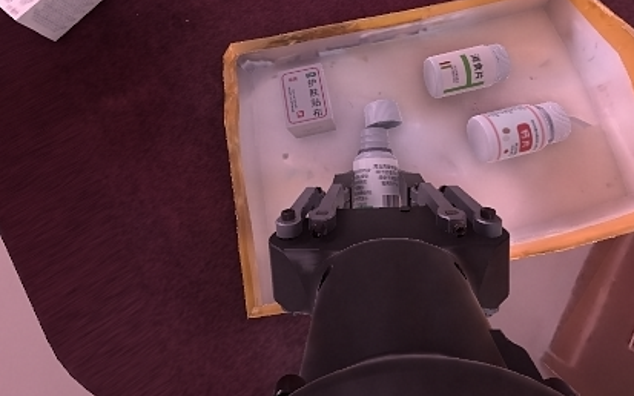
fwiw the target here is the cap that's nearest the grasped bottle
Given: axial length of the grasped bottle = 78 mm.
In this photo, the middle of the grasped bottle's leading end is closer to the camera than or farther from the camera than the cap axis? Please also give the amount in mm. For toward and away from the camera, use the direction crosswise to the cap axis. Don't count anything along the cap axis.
Unclear from this view: somewhere between 2.0 mm closer and 19.0 mm farther. A closer look or another angle would help.
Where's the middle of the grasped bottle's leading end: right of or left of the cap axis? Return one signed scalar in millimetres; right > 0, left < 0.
-8.4
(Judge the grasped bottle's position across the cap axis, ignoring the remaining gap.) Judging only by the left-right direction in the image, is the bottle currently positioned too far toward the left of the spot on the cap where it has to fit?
Yes
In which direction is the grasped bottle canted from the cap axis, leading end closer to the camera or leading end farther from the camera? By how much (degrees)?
farther, 4°
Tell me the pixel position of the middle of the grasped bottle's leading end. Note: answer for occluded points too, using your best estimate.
(374, 131)
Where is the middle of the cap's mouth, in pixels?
(384, 125)
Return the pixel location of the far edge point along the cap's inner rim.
(384, 129)
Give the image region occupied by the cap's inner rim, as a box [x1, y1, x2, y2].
[367, 120, 400, 130]
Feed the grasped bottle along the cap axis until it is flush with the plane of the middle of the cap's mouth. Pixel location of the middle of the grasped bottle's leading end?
(373, 127)
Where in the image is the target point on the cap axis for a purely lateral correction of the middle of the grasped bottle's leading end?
(384, 129)
